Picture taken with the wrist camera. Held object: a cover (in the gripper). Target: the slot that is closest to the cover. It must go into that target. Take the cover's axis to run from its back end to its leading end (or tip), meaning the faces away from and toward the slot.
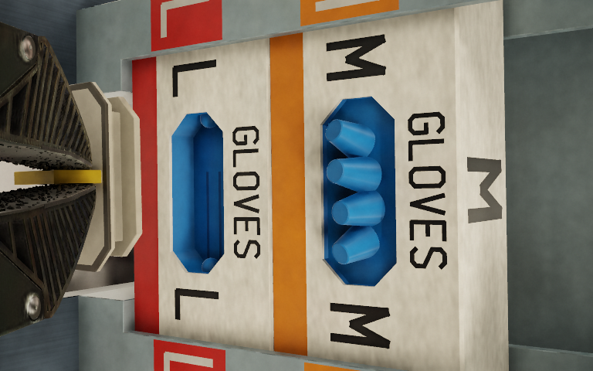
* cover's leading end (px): (115,176)
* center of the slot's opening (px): (195,192)
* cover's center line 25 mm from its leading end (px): (45,177)
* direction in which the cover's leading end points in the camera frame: [0.60, -0.02, 0.80]
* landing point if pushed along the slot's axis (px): (191,177)
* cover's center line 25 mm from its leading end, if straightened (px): (48,176)
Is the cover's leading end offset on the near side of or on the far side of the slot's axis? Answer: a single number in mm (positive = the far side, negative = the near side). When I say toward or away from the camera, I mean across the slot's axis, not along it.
1.9
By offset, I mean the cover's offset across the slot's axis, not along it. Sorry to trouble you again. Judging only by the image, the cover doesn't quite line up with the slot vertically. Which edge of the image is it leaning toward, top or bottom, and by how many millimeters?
Top, 5.4 mm
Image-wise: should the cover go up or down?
Down
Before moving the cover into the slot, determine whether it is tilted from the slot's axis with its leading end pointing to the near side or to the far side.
near side
